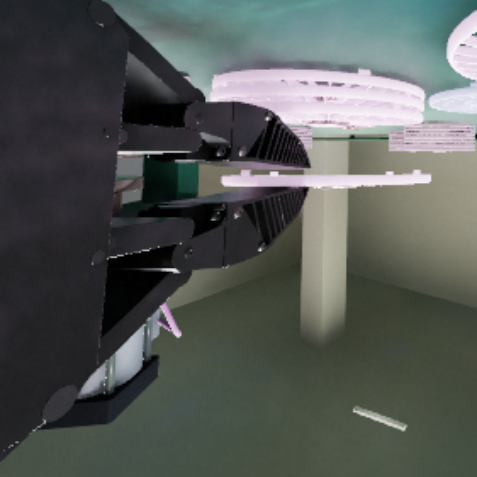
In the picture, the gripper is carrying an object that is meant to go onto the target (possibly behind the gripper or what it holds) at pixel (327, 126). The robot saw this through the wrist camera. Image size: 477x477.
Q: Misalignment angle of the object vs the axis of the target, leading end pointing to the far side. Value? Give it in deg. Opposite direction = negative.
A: +5
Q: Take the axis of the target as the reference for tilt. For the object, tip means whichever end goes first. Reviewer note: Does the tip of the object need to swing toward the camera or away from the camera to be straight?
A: The tip needs to swing 5° toward the camera.
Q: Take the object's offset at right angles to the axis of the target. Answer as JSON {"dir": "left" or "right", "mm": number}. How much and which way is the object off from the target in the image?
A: {"dir": "right", "mm": 7}
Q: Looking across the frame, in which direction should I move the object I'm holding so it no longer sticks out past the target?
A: To the left.
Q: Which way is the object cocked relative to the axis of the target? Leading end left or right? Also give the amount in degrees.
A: 1° right
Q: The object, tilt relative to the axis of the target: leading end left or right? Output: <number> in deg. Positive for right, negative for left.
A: +1
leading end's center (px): (336, 171)
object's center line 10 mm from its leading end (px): (335, 184)
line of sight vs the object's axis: 89°
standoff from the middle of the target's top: 33 mm
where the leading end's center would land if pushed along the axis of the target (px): (337, 126)
